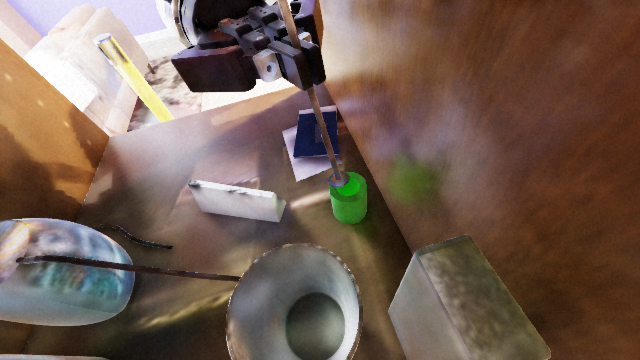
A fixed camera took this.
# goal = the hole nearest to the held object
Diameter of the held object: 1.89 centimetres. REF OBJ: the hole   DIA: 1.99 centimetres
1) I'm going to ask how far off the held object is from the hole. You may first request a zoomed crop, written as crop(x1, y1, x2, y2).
crop(300, 110, 410, 220)
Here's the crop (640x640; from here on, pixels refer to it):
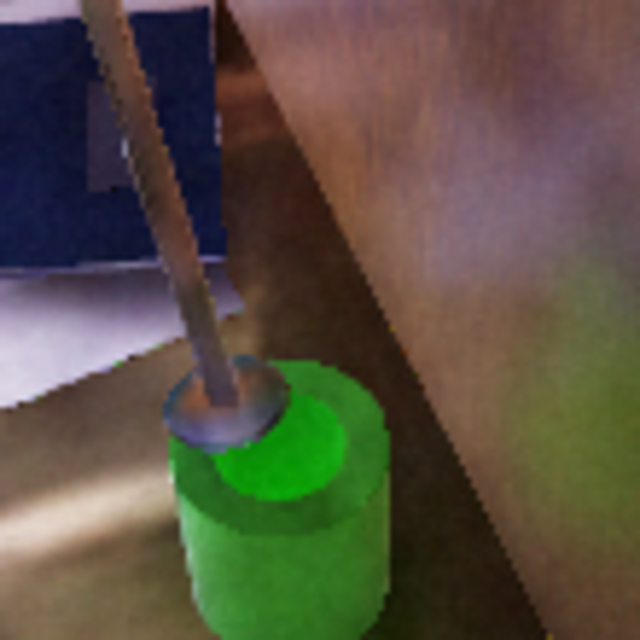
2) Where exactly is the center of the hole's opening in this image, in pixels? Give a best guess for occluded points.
[278, 444]
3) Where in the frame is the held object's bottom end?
[227, 407]
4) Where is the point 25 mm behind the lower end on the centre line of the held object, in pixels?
[187, 278]
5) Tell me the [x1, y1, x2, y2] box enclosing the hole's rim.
[211, 391, 345, 500]
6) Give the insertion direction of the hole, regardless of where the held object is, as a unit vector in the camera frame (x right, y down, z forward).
[0.14, 0.59, 0.79]
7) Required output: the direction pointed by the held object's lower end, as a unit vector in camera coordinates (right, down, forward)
[0.27, 0.71, 0.65]
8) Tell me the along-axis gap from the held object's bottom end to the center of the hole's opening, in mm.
4.4 mm
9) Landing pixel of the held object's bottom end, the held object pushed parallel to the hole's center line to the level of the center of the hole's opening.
[230, 424]
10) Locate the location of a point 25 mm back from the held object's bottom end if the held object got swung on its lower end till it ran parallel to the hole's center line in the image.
[213, 298]
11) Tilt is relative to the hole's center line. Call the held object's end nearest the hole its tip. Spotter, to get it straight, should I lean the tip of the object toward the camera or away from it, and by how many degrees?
Away from the camera, 11°
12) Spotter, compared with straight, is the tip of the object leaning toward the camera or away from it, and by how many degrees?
Toward the camera, 11°
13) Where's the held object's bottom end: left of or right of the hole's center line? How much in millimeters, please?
left, 6.9 mm
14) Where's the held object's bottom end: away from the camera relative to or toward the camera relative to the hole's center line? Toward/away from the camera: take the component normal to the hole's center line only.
away
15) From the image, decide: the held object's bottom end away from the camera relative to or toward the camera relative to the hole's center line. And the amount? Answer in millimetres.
away, 4.5 mm
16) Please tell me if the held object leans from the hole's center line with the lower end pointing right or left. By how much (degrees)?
right, 8°
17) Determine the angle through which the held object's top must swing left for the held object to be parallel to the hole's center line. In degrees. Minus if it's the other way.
-8
